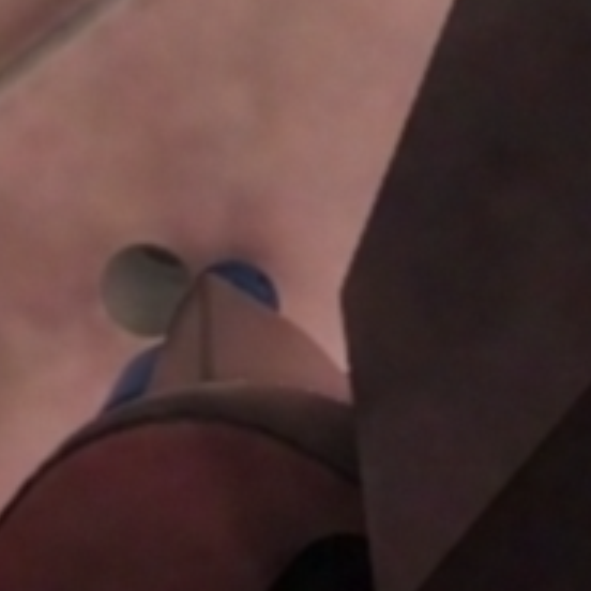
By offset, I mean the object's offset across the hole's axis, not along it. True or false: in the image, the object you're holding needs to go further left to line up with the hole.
True
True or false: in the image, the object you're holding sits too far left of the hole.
False
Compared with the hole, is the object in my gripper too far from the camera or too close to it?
It's too close to the camera.
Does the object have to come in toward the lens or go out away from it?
out
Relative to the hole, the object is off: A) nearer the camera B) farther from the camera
A
